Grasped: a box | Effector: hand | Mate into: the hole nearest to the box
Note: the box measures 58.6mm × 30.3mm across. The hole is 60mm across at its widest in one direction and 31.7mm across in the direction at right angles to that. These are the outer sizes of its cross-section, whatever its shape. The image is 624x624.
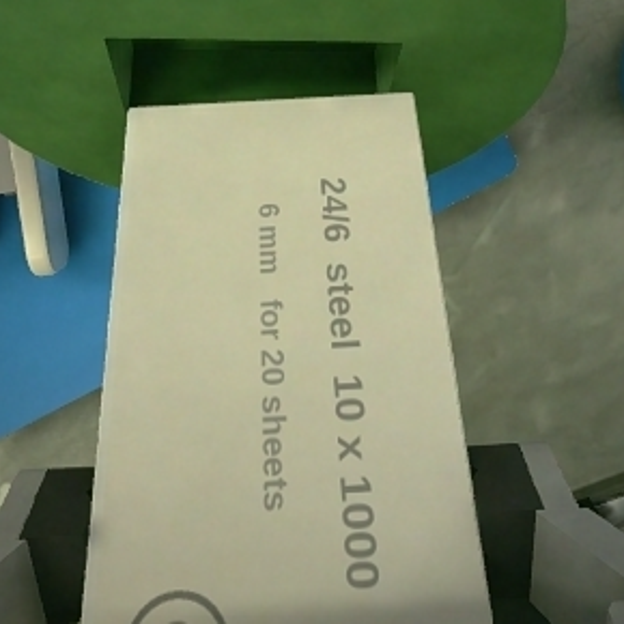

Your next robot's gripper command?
Swing the box's back end 6° to the far side, pivoting on its leading end. Roll it 5° clockwise, as seen from its back end. Move the box 4.4 mm left and 6.7 mm to the near side. Then slide it straight in.
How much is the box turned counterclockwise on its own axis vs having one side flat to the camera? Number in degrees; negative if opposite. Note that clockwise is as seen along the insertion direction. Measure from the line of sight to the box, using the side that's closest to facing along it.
+3
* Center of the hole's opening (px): [255, 84]
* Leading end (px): [275, 141]
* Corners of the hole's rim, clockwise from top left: [103, 37], [403, 42], [380, 122], [127, 120]
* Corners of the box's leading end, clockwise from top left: [127, 106], [413, 90], [402, 171], [156, 184]
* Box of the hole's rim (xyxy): [103, 37, 403, 122]
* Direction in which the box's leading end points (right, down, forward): [-0.05, -0.85, 0.52]
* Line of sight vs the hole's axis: 56°
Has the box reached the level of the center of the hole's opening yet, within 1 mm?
No
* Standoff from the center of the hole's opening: 10.6 mm
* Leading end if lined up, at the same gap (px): [255, 126]
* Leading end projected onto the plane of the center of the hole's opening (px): [275, 100]
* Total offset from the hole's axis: 8.0 mm
